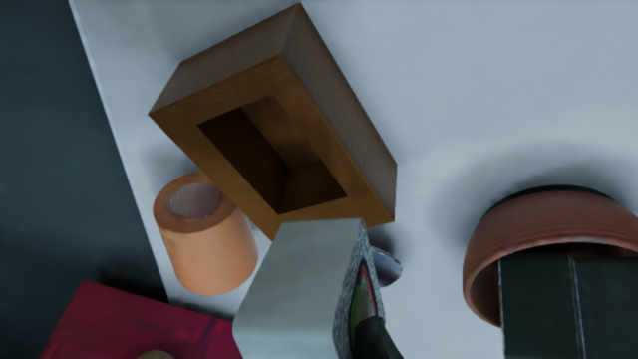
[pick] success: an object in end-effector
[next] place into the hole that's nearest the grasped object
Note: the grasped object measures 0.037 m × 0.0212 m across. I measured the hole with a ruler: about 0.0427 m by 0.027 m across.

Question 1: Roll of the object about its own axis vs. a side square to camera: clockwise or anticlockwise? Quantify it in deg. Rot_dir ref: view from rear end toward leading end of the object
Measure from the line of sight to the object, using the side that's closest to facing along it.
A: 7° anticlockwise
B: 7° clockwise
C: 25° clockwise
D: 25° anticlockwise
D

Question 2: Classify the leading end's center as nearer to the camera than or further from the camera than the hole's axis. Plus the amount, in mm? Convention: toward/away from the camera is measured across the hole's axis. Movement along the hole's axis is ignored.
further, 8.5 mm

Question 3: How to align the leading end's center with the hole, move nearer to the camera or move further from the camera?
nearer

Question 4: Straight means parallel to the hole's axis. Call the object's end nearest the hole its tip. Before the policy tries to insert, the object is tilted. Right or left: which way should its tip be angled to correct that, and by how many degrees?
Left, 7 degrees

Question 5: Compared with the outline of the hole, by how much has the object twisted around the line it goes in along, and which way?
Clockwise, 14°.

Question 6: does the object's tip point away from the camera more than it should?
yes

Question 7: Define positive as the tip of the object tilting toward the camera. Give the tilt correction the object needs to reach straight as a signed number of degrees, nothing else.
13
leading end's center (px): (337, 269)
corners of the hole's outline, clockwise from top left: (195, 125), (272, 93), (348, 196), (277, 215)
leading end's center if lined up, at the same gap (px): (253, 233)
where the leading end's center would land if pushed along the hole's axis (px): (347, 197)
